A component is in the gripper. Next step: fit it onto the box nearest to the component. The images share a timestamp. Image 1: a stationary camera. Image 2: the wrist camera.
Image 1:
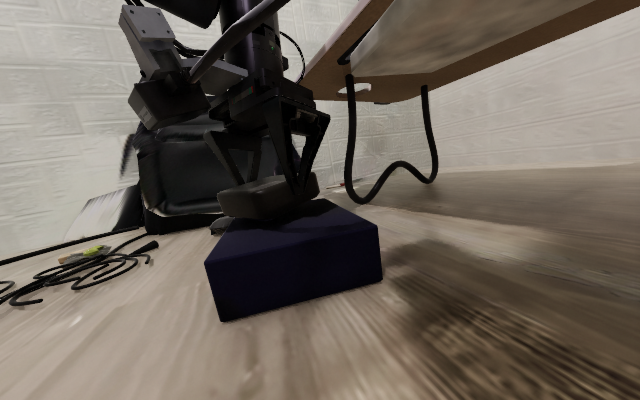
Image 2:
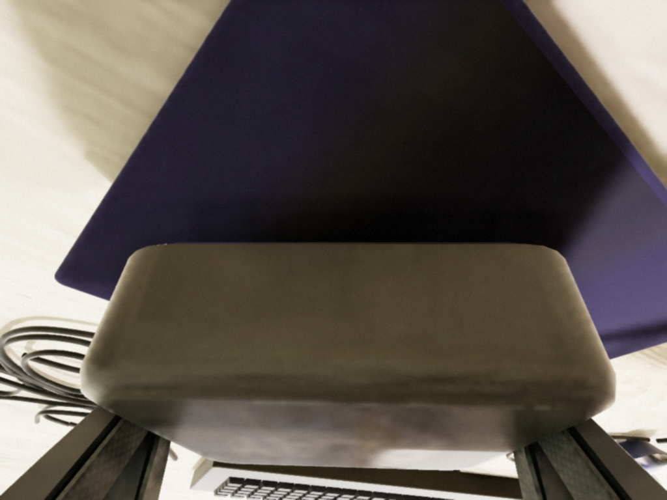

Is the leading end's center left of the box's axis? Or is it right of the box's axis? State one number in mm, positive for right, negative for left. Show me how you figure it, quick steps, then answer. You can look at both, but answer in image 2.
Leading end at (342, 327), box at (402, 298)
Gap along the axis ≈ 11.5 mm
Pushed straight on, it lands at (343, 294)
Its miss has a component of 58.4 px left
Scale that way ≈ 3.36 px/mm
Offset = 58.4 / 3.36 = 17.4 mm
=> -17.4
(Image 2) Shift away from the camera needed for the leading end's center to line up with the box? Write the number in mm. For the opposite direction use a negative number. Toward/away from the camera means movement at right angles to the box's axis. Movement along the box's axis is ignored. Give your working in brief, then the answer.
Image 2: leading end at (342, 327), box at (402, 298)
Image 1: leading end at (273, 205), box at (284, 216)
Let g be the gap along the axis, d the offset away from image 2's camera, and s the offset to the right in image 2
s ≈ -17.4 mm
In image 2 it looks 6.5 mm out along the axis: 0.81 g + 0.58 d + 0.06 s = 6.5
In image 1 it looks 14.6 mm out along the axis: 0.97 g - 0.16 d - 0.16 s = 14.6
Solving: g = 11.6 mm, d = -3.3 mm
=> 3.3
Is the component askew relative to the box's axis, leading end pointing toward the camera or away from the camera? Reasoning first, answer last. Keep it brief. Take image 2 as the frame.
If it were straight, the component would be seen about 58° from end-on
It's seen about 64° from end-on
Its rear end leans 64 - 58 = 6° away from the camera, so its leading end points toward the camera
=> toward
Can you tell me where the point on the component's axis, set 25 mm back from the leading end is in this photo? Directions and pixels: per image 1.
(267, 184)
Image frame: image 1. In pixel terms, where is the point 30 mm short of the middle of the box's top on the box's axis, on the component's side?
(279, 189)
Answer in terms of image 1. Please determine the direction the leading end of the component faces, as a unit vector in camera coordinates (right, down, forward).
[0.20, 0.94, 0.26]
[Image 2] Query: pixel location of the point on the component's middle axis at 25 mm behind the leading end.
(341, 426)
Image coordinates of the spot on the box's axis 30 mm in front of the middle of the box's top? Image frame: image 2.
(413, 399)
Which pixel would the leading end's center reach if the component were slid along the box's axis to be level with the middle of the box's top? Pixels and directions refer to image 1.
(275, 215)
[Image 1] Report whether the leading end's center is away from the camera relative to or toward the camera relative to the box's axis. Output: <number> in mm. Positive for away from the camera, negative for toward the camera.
14.9
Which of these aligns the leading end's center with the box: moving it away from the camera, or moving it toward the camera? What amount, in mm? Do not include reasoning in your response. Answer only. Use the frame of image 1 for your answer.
toward, 14.9 mm
